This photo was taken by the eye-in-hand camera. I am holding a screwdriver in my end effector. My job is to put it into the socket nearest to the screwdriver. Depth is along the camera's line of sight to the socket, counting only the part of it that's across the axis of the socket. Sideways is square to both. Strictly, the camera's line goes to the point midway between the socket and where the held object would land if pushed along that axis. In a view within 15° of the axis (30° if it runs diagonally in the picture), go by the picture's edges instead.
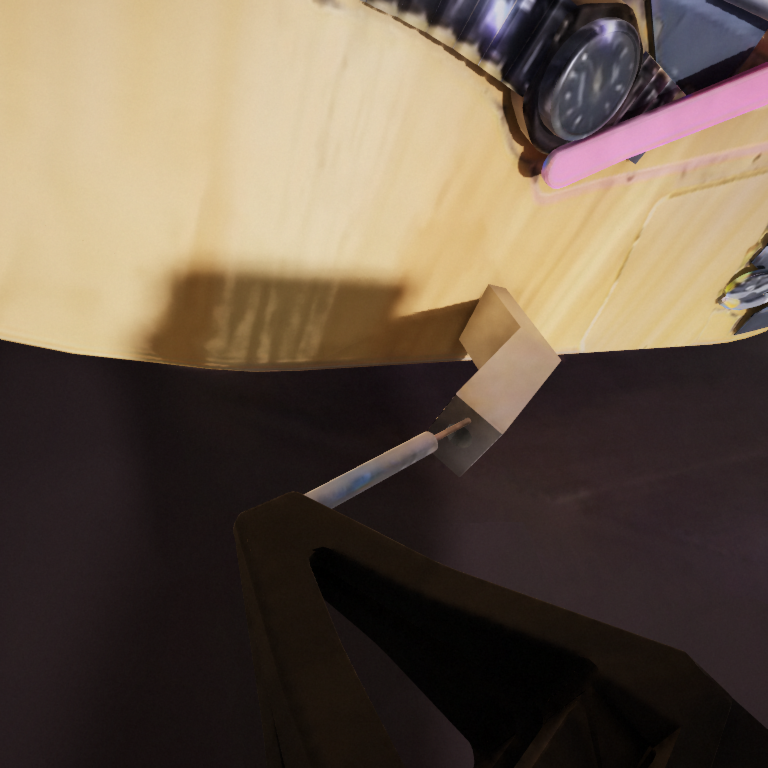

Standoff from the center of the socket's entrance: 1.4 mm
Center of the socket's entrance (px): (458, 435)
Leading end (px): (468, 420)
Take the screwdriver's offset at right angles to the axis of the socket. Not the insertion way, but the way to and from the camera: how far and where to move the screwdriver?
8.7 mm farther from the camera
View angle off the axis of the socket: 48°
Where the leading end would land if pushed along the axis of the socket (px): (471, 417)
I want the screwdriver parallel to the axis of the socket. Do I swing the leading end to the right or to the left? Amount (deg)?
15° left
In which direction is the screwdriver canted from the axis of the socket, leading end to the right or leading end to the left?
Right
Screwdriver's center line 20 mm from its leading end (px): (413, 449)
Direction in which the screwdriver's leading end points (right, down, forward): [0.75, -0.32, 0.58]
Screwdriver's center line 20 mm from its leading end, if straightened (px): (428, 465)
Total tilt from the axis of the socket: 15°
